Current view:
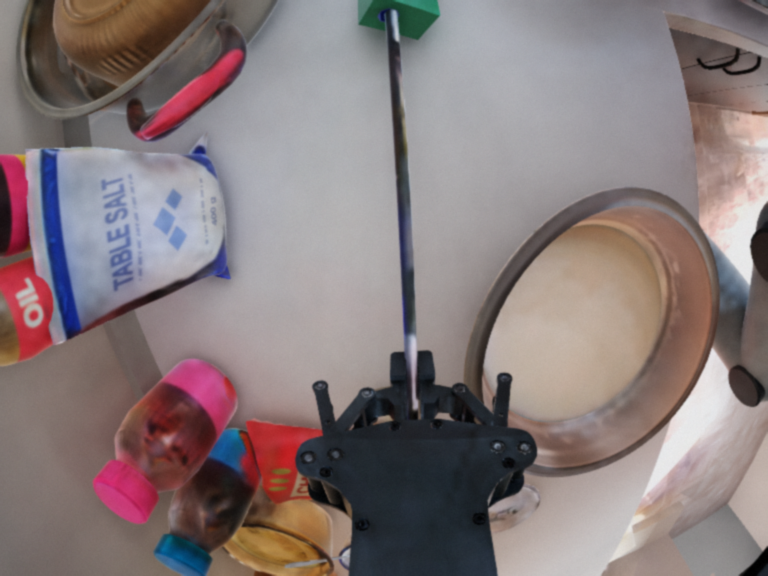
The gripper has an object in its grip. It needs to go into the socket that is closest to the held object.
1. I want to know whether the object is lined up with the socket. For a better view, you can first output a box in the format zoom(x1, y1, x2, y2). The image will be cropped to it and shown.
zoom(350, 0, 450, 100)
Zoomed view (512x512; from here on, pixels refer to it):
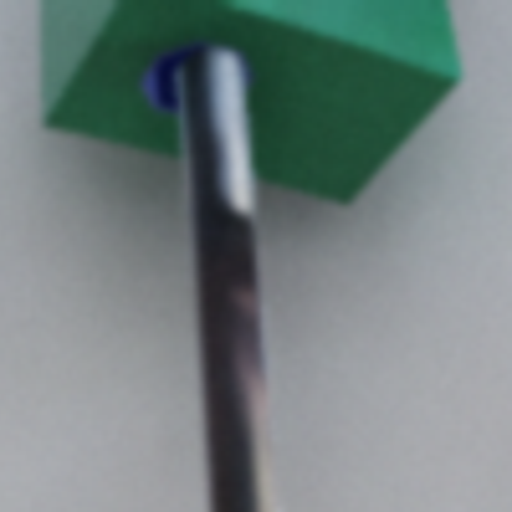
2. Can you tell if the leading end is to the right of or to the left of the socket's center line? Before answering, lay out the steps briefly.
Leading end at (209, 65), socket at (196, 80)
Gap along the axis ≈ 1.2 mm
Pushed straight in, it lands at (208, 59)
Its miss has a component of 13.8 px to the right
Scale that way ≈ 8.02 px/mm
Offset = 13.8 / 8.02 = 1.7 mm
Answer: Right
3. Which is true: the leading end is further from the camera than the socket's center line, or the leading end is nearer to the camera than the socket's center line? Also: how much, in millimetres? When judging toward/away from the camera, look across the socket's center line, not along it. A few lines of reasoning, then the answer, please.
Leading end at (209, 65), socket at (196, 80)
Gap along the axis ≈ 1.2 mm
Pushed straight in, it lands at (208, 59)
Its miss has a component of 19.9 px nearer to the camera
Scale that way ≈ 5.25 px/mm
Offset = 19.9 / 5.25 = 3.8 mm
Answer: Nearer, 3.8 mm
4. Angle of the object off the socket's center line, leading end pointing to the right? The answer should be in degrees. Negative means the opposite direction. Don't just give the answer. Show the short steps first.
Leading end at (209, 65)
50 mm back along its center line: (232, 360)
If it were straight, that would be at (237, 355)
The difference has a component of 5.1 px to the left
At about 9.0 px/mm, that's 5.1 / 9.0 = 0.6 mm
Its rear end leans asin(0.6 / 50) = 1° that way, so its leading end points to the right
Answer: +1
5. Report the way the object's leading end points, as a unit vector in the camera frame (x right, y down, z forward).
[-0.04, -1.00, 0.00]
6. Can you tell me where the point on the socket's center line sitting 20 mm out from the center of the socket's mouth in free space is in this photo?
(206, 185)
